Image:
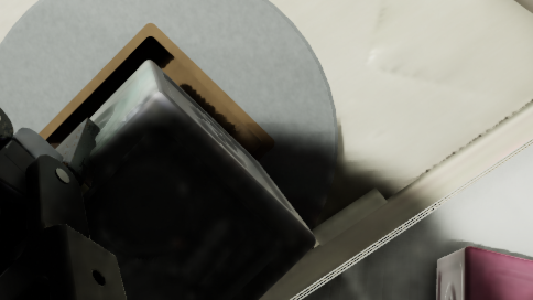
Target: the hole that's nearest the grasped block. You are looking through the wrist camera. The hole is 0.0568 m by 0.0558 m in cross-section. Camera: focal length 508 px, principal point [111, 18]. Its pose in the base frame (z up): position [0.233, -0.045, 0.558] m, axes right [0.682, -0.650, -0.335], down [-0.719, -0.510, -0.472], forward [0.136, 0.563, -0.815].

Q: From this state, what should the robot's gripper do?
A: Tilt the grasped block's tail end 4° to the left and 4° away from the viewer, pivoting on its leading end. Move the grasped block 4.8 mm toward the viewer. Then slide it straight in.
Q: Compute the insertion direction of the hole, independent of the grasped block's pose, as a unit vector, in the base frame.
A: [0.29, 0.56, -0.78]
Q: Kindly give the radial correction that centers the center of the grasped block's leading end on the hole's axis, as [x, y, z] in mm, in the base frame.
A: [3.5, 1.9, 2.7]
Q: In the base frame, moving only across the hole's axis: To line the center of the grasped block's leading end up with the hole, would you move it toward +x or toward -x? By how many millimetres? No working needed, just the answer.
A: 3.5 mm +x
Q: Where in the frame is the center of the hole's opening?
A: [150, 142]
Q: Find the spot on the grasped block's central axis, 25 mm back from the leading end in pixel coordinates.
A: [153, 196]
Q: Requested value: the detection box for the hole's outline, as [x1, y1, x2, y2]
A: [43, 33, 263, 245]
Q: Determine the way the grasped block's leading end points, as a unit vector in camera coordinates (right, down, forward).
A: [0.03, -0.06, 1.00]
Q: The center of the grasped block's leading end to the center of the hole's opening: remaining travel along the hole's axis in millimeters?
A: 10.2 mm
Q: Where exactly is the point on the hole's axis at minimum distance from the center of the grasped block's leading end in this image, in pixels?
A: [150, 153]
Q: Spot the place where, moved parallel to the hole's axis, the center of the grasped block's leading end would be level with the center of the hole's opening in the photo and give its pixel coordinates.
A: [150, 155]
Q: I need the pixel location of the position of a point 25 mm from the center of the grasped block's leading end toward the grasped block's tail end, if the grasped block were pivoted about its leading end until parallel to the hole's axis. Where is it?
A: [148, 201]
